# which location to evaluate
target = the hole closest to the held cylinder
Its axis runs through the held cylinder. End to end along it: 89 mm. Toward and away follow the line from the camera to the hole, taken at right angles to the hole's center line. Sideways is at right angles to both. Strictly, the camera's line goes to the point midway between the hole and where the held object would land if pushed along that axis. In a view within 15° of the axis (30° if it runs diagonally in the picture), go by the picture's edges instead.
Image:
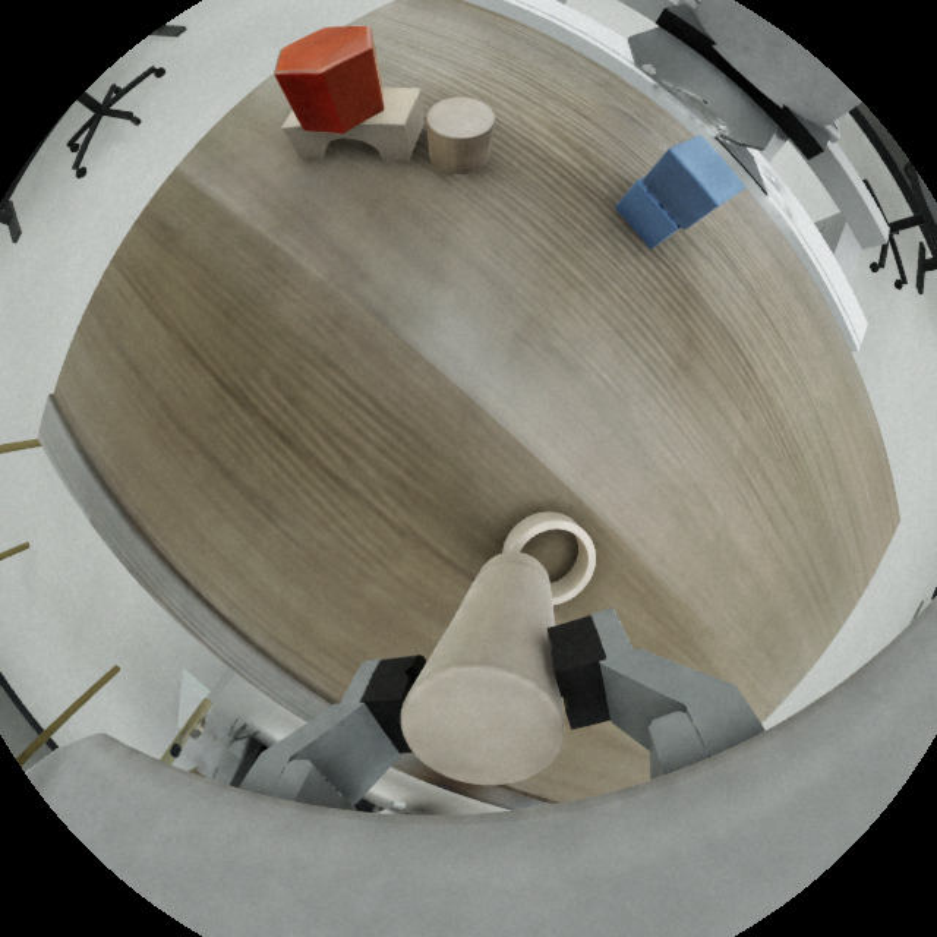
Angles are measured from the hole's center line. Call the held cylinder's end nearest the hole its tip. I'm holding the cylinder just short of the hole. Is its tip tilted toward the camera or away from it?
Away from the camera.
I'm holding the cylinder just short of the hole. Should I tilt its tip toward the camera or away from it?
Toward the camera.
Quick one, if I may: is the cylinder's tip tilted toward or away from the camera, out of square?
Away
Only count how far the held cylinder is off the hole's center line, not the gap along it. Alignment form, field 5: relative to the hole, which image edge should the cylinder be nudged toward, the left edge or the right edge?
Right edge
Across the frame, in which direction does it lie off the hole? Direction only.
left
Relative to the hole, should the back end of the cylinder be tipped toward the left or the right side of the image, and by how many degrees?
Toward the right side, 7 degrees
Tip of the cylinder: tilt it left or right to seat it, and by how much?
Left by 7°
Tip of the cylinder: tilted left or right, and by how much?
Right by 7°
